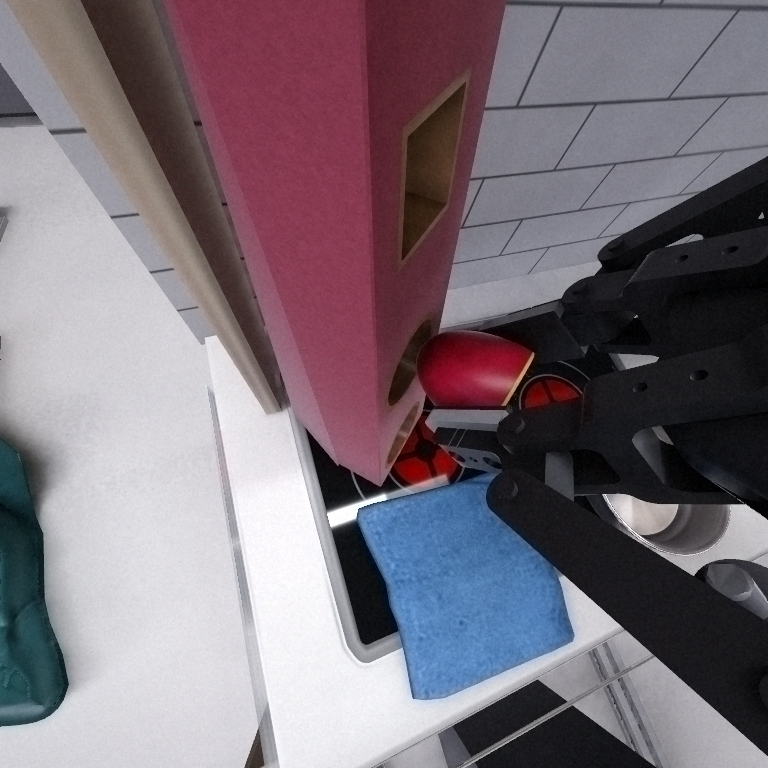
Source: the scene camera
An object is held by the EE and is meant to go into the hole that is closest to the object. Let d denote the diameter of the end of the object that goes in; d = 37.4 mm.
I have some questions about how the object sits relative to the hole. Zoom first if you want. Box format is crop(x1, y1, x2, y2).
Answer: crop(320, 220, 540, 440)
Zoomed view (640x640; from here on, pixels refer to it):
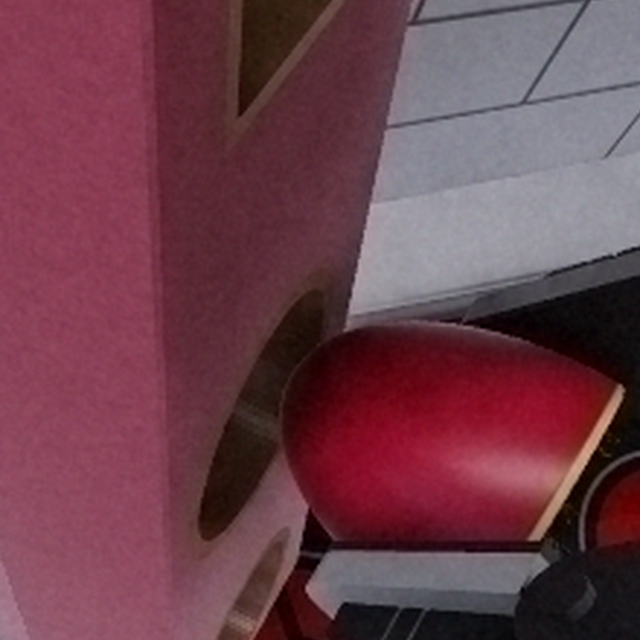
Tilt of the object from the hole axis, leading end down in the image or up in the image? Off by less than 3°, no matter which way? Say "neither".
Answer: up
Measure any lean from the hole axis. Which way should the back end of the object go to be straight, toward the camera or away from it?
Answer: Away from the camera, by 2°.
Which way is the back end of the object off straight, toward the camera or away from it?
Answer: Toward the camera, by 2°.
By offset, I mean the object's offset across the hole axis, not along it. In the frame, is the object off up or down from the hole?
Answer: up
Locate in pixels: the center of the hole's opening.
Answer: [264, 417]
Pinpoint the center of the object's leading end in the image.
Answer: [292, 377]
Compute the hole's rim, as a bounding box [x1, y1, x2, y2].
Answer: [198, 288, 324, 541]
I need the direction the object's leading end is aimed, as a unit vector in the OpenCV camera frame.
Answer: [-0.82, -0.50, 0.28]
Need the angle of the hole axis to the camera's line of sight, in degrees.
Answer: 78
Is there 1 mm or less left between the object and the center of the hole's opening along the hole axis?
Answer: yes
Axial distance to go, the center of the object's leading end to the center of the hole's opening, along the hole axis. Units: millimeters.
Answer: 1 mm
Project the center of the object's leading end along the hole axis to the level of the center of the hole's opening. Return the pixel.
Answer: [288, 375]
